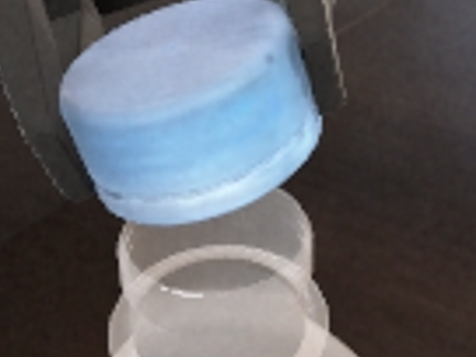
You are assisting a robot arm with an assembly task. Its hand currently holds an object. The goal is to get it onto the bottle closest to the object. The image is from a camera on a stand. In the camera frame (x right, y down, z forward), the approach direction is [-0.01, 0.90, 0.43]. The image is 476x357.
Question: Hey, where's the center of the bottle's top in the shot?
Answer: (215, 230)
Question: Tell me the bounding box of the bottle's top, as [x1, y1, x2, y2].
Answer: [118, 174, 312, 299]
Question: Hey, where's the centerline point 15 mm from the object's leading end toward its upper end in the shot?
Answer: (173, 51)
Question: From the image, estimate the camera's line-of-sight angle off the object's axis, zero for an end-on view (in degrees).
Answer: 59 deg
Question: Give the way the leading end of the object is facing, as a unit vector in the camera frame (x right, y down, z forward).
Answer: [0.26, 0.86, 0.43]
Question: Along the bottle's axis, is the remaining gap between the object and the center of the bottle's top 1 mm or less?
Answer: no
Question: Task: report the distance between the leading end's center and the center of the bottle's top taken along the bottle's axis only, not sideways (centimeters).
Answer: 1.3 cm
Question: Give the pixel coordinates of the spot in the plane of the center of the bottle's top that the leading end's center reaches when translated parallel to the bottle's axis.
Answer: (214, 228)
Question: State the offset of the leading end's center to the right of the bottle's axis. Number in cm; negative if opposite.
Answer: 0.0
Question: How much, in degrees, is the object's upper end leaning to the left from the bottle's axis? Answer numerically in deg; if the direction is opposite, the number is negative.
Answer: 16
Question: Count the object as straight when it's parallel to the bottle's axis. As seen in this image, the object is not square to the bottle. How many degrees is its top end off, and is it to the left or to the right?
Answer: 16 degrees, to the left
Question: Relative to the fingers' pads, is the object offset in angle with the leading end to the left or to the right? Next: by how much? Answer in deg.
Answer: 0 deg
